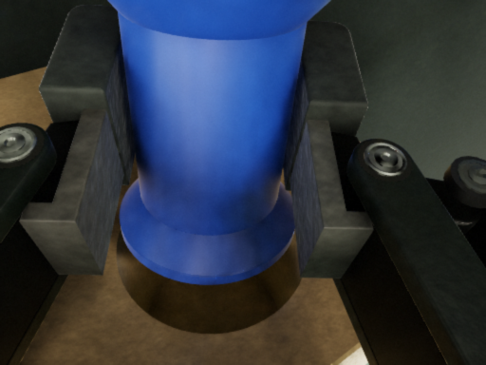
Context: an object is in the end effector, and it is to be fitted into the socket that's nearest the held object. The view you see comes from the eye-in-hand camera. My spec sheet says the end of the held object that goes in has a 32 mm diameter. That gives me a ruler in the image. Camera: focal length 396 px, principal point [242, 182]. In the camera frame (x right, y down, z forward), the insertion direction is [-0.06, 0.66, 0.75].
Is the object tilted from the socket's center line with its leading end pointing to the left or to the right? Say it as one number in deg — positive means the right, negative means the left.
-1
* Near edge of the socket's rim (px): [214, 334]
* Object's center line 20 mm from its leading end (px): [211, 121]
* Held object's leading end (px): [209, 214]
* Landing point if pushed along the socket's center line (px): [209, 224]
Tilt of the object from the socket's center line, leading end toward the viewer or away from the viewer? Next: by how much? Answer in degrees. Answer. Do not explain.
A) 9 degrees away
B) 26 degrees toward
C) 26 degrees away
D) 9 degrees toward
D
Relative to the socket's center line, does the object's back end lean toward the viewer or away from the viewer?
Away
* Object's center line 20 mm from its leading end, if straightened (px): [208, 134]
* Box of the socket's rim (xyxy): [116, 170, 307, 333]
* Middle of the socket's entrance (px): [213, 239]
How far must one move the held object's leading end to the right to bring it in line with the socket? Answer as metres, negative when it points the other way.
+0.0007
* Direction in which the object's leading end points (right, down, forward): [-0.07, 0.77, 0.63]
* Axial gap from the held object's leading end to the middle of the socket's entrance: 0.0032 m
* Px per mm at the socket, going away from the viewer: 4.5
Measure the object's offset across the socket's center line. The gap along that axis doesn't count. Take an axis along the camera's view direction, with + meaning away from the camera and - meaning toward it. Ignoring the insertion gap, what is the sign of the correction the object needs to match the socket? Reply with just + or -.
-
